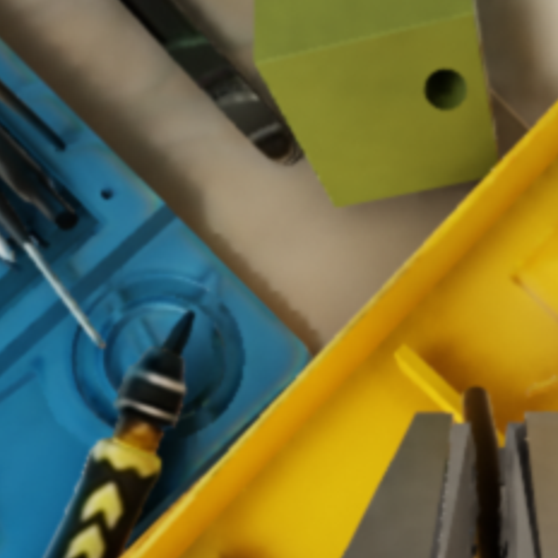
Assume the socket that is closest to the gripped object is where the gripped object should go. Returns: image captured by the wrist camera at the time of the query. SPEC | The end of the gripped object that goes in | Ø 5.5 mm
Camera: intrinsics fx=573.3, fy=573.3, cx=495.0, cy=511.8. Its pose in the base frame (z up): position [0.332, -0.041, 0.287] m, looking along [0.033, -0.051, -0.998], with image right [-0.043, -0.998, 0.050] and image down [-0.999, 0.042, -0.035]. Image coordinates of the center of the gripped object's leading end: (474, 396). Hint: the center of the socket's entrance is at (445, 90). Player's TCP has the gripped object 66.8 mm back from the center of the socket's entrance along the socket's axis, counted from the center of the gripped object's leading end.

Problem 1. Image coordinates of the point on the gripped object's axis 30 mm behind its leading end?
(494, 542)
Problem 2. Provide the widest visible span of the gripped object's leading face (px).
28 px
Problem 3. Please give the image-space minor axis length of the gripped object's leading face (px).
23 px
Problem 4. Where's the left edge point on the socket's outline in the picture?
(424, 92)
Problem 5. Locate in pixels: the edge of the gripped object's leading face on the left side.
(460, 397)
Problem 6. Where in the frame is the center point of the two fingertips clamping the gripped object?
(488, 476)
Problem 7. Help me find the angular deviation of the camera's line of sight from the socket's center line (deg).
39 degrees
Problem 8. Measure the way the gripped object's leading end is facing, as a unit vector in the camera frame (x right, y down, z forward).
[-0.11, -0.76, 0.64]
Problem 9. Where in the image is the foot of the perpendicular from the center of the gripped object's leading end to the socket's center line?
(477, 403)
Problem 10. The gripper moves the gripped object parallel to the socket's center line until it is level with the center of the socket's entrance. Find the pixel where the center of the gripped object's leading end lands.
(443, 75)
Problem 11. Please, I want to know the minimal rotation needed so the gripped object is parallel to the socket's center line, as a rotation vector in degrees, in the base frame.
[1, -26, 0]
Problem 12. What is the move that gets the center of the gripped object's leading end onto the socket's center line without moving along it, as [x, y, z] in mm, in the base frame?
[-0.6, -0.4, -2.9]
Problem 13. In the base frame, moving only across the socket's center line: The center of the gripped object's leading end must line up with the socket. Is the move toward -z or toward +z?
-z
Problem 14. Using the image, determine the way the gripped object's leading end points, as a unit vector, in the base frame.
[0.78, 0.04, -0.62]
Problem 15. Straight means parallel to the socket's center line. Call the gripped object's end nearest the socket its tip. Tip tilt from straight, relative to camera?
26° away from the camera.
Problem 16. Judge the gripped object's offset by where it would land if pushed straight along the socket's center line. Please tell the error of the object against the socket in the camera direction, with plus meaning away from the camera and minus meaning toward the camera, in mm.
-3.0 mm
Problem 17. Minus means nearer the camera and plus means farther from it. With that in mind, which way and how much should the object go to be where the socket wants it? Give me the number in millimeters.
+3.0 mm
